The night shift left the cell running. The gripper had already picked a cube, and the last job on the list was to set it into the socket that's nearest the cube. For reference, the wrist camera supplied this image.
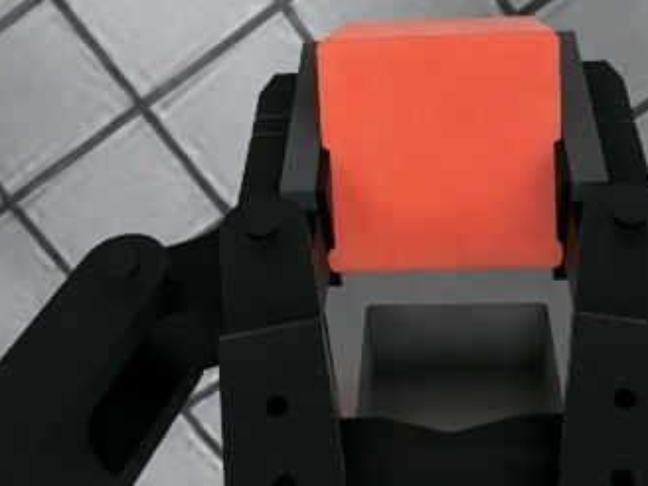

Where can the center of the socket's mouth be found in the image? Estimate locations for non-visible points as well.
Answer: (458, 369)
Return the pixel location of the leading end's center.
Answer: (445, 237)
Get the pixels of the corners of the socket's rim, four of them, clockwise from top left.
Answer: (366, 304), (547, 302), (570, 448), (352, 448)
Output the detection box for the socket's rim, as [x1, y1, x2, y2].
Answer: [352, 302, 570, 448]
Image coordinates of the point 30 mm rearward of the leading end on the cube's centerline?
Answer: (438, 60)
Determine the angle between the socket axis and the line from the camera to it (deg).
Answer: 45°
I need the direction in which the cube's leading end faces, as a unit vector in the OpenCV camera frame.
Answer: [0.04, 0.99, 0.16]
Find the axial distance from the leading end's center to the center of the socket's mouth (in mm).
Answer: 30.1 mm
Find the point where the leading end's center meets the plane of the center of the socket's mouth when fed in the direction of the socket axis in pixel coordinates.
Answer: (448, 369)
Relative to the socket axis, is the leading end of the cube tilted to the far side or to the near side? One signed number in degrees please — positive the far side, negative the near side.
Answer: -20
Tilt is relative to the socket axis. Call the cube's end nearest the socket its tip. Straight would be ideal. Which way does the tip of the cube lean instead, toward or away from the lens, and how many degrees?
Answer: Toward the lens, 20°
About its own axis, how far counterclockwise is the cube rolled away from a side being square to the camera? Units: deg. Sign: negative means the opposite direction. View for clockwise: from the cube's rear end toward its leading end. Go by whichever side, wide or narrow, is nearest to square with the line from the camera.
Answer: -1
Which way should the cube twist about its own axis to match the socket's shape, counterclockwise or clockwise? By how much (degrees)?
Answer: 0°
